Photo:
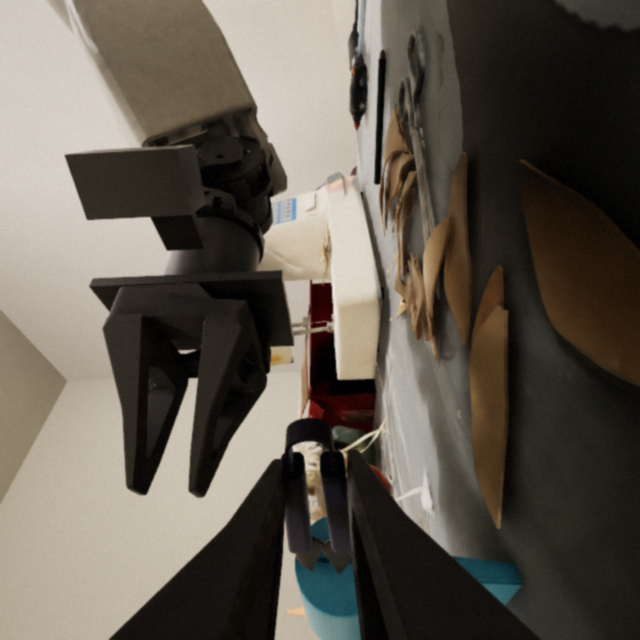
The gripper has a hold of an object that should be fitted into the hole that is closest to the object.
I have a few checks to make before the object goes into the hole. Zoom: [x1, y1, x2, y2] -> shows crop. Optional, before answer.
[230, 450, 390, 610]
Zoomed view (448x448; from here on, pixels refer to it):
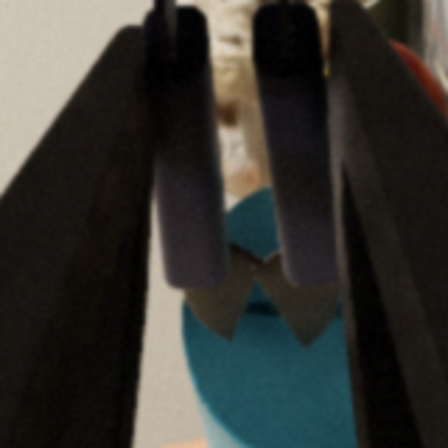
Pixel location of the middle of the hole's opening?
(309, 309)
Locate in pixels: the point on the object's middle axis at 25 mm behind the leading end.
(259, 280)
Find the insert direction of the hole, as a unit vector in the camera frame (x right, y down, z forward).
[0.05, 0.78, 0.62]
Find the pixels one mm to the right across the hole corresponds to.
6.4
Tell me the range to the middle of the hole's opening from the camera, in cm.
19.4 cm
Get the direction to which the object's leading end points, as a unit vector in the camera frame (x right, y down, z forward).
[0.05, 0.78, 0.62]
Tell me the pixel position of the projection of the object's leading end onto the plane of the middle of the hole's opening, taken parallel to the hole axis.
(268, 352)
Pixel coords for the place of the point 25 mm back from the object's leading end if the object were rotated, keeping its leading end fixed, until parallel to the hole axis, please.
(260, 279)
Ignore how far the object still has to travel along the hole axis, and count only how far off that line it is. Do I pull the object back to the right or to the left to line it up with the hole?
right
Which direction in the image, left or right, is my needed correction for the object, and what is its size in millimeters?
Right, 6.8 mm
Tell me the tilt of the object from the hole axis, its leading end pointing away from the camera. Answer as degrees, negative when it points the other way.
0
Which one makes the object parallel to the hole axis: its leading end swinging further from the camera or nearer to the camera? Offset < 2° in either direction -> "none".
none
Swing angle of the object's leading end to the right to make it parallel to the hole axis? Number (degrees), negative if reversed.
0
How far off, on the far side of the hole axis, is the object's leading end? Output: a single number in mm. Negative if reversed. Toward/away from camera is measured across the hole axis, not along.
-5.4
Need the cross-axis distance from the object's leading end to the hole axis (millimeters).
8.7
